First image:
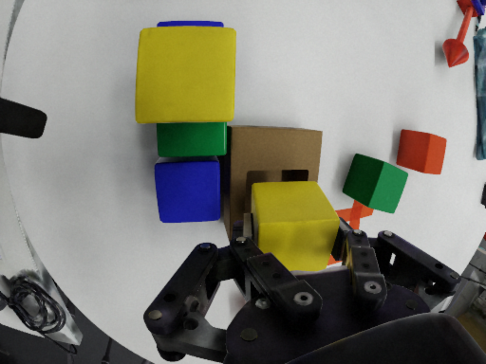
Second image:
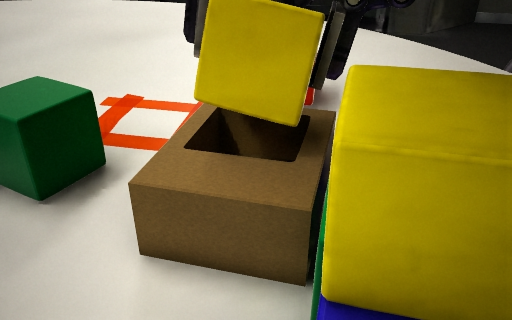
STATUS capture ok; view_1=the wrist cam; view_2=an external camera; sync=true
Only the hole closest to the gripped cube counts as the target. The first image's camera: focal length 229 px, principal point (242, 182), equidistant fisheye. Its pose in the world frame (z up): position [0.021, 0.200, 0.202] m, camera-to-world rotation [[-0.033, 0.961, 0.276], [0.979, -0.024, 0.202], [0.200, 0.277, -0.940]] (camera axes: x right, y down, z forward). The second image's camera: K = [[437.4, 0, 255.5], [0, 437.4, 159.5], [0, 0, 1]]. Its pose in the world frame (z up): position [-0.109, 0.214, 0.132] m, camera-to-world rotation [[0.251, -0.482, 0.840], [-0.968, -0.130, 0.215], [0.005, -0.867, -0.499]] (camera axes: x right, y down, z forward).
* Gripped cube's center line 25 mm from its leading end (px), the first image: (287, 228)

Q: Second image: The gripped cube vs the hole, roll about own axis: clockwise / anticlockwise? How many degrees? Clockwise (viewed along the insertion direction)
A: 4° anticlockwise
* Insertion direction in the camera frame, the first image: [-0.20, -0.28, 0.94]
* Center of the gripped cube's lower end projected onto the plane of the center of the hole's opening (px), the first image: (276, 201)
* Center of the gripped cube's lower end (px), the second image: (252, 104)
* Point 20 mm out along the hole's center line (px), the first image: (285, 210)
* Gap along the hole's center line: 14.4 mm

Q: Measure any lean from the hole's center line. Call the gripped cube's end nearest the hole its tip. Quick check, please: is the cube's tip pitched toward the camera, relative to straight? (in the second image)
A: Yes

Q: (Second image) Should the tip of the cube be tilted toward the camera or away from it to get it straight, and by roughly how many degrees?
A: Away from the camera, 9°
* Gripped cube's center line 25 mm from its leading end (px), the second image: (264, 55)
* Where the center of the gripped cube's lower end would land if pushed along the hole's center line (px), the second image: (252, 130)
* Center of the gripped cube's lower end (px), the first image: (282, 208)
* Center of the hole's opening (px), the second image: (251, 130)
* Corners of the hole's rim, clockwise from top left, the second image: (218, 105), (312, 115), (295, 163), (182, 148)
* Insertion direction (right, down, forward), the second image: [-0.01, 0.87, 0.50]
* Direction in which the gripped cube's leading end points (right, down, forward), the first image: [-0.01, -0.47, 0.88]
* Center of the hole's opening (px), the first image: (276, 201)
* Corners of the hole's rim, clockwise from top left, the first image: (246, 170), (309, 169), (301, 226), (243, 231)
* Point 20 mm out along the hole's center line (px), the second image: (251, 94)

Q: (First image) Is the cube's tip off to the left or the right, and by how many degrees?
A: The right, 11°

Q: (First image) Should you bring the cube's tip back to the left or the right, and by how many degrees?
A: The left, 11°

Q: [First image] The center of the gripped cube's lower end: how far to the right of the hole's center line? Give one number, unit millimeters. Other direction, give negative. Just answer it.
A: -0.3

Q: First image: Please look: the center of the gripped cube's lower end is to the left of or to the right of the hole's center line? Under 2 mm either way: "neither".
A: neither
